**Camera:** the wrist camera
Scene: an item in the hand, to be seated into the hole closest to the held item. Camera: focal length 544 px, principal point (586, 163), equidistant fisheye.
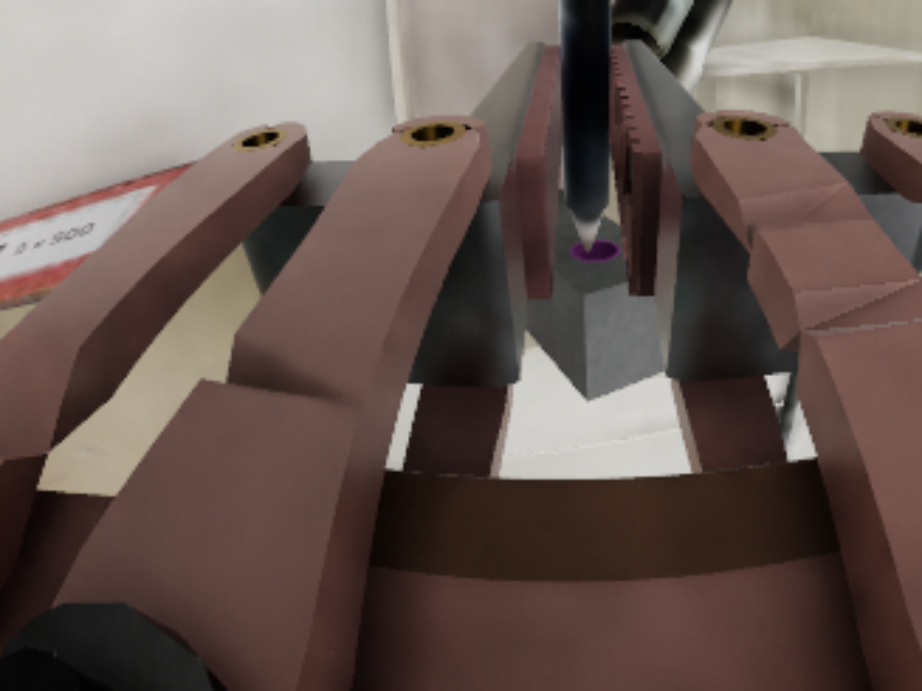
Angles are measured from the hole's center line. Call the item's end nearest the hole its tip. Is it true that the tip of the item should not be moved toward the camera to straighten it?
No
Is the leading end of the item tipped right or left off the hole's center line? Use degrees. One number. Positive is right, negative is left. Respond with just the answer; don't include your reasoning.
-1
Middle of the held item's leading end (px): (587, 250)
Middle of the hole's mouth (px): (595, 250)
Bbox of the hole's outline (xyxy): [573, 241, 617, 260]
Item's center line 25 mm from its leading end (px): (587, 177)
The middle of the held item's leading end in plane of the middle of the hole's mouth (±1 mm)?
Yes
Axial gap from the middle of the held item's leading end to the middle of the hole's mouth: 0.3 mm
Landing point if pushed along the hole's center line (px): (587, 251)
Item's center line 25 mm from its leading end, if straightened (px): (585, 158)
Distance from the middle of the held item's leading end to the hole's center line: 2.0 mm
